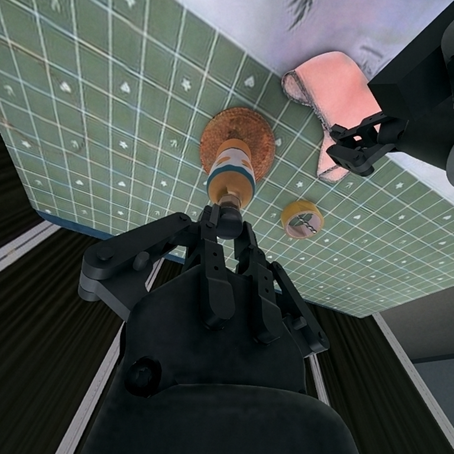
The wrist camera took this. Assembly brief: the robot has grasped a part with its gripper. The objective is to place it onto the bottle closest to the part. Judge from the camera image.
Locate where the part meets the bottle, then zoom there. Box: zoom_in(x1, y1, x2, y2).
zoom_in(180, 170, 280, 270)
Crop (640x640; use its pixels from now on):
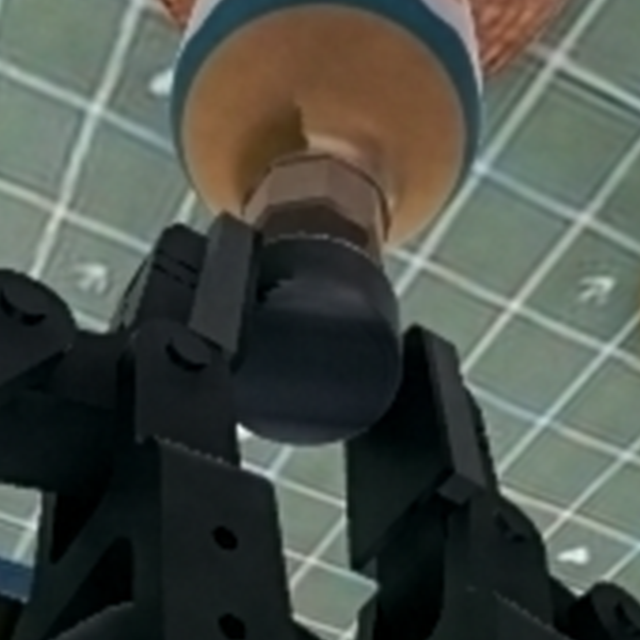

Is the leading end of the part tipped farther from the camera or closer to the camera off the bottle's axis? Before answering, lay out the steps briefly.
Leading end at x=307, y=310
10 mm back along its center line: x=304, y=346
If it were straight, that would be at x=303, y=350
The difference has a component of 3.4 px closer to the camera
At about 5.04 px/mm, that's 3.4 / 5.04 = 0.7 mm
Its tail end leans asin(0.7 / 10) = 4° that way, so its leading end points farther from the camera
Answer: farther

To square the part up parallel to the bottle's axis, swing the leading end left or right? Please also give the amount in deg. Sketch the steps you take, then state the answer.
Leading end at x=307, y=310
10 mm back along its center line: x=304, y=346
If it were straight, that would be at x=303, y=350
The difference has a component of 0.1 px left
At about 6.48 px/mm, that's 0.1 / 6.48 = 0.0 mm
Its tail end leans asin(0.0 / 10) = 0° that way
Answer: 0°

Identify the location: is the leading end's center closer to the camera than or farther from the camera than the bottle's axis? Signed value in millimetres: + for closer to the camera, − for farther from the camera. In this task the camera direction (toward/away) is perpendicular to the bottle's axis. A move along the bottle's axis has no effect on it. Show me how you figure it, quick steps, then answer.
Leading end at x=307, y=310, bottle at x=311, y=260
Gap along the axis ≈ 7.3 mm
Pushed straight on, it lands at x=310, y=284
Its miss has a component of 23.6 px farther from the camera
Scale that way ≈ 4.97 px/mm
Offset = 23.6 / 4.97 = 4.7 mm
Answer: -4.7
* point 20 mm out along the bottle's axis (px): x=304, y=336
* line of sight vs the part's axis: 33°
